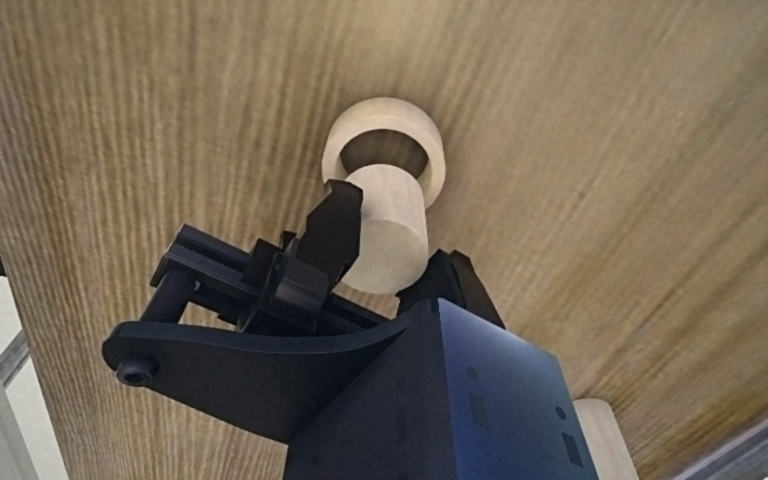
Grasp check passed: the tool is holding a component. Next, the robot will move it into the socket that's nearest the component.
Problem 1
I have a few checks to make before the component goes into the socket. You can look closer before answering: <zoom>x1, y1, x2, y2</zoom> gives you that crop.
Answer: <zoom>290, 80, 520, 310</zoom>
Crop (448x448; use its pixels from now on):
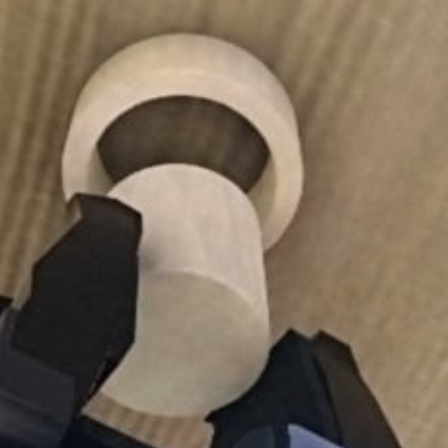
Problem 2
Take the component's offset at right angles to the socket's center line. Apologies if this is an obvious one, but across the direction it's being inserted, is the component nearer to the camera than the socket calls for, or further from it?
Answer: further
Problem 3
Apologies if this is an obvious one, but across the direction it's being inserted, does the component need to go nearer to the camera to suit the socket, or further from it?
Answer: nearer
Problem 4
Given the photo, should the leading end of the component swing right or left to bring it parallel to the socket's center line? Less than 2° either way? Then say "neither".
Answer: neither
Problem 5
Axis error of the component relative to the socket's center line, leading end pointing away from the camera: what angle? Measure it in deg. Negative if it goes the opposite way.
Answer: 1
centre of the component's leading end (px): [176, 237]
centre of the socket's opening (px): [181, 184]
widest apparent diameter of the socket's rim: 189 px
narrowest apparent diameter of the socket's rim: 164 px
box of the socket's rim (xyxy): [87, 96, 276, 261]
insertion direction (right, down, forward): [0.03, -0.62, 0.78]
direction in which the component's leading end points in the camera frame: [0.01, -0.61, 0.79]
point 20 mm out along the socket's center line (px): [178, 251]
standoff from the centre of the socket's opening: 2.5 mm
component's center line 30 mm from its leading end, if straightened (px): [170, 350]
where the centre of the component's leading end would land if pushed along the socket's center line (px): [177, 229]
